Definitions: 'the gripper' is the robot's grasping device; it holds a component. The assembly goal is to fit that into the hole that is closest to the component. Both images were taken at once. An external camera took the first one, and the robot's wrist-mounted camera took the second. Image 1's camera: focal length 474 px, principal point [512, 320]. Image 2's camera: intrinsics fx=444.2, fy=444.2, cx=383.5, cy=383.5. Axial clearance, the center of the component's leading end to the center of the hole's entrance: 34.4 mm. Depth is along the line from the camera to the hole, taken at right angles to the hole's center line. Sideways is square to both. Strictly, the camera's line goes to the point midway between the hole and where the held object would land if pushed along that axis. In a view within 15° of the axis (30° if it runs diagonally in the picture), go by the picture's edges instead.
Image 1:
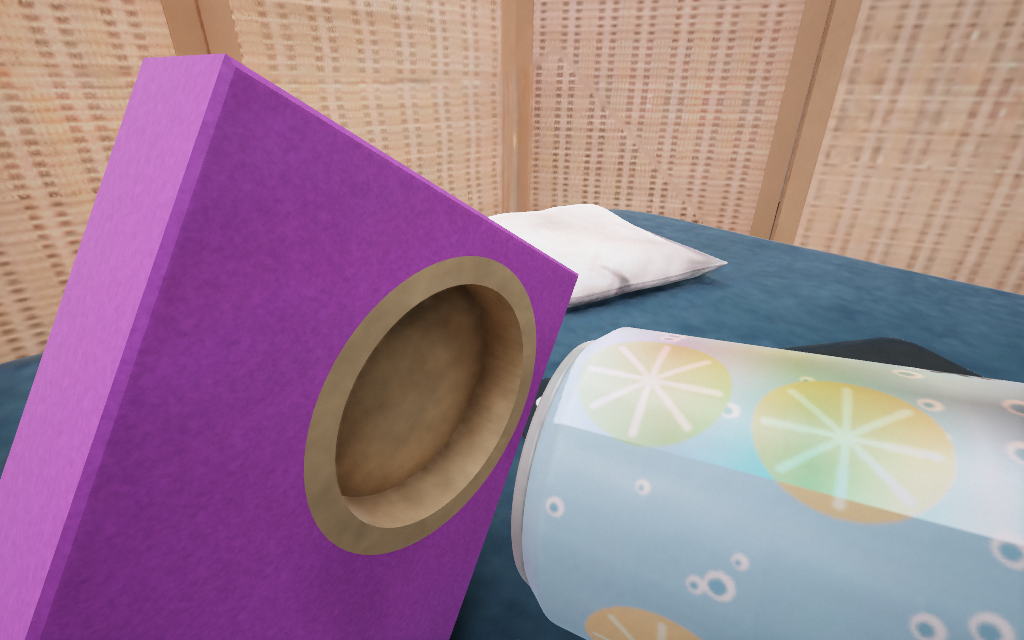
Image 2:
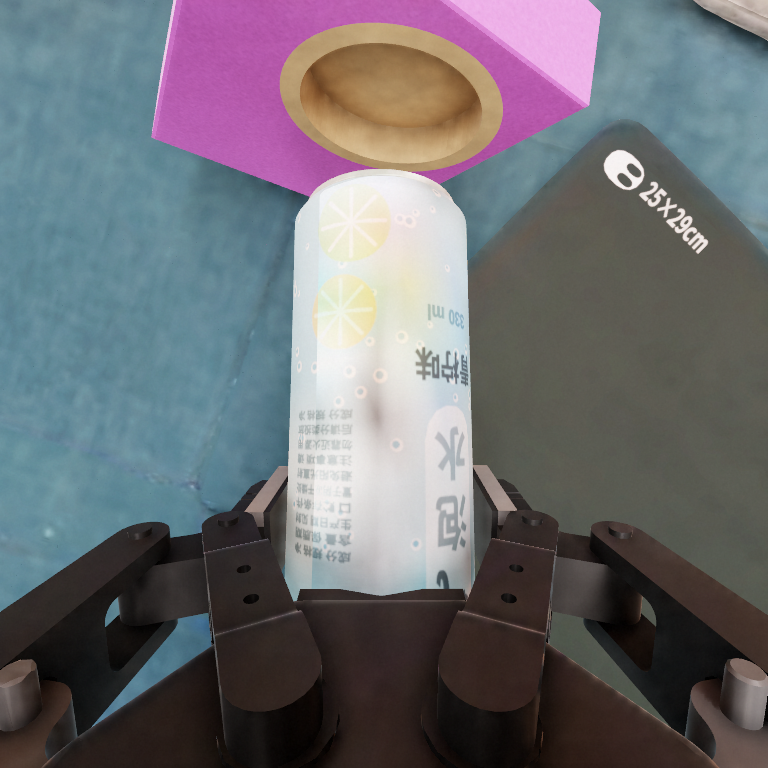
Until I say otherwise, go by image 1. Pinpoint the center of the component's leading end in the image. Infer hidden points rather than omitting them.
[571, 457]
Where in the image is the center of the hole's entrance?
[447, 406]
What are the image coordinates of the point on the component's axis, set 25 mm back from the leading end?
[700, 498]
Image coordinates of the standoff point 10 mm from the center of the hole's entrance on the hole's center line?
[477, 423]
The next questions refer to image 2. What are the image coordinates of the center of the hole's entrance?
[390, 115]
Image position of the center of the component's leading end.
[380, 211]
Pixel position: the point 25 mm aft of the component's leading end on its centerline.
[379, 284]
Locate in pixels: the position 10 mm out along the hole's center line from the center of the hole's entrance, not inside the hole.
[386, 143]
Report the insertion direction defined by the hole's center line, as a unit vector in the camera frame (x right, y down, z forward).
[0.13, -0.99, 0.02]
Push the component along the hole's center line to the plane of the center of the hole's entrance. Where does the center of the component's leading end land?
[394, 110]
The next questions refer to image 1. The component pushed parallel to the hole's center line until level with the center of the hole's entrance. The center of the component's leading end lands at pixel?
[450, 394]
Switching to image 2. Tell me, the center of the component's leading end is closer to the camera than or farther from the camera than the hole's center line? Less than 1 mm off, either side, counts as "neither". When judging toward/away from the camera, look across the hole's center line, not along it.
Closer
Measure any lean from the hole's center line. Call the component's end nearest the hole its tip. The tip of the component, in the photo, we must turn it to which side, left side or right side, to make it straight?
right
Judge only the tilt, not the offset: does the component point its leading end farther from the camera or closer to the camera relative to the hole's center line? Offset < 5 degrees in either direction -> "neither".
Farther
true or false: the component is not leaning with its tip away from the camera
false
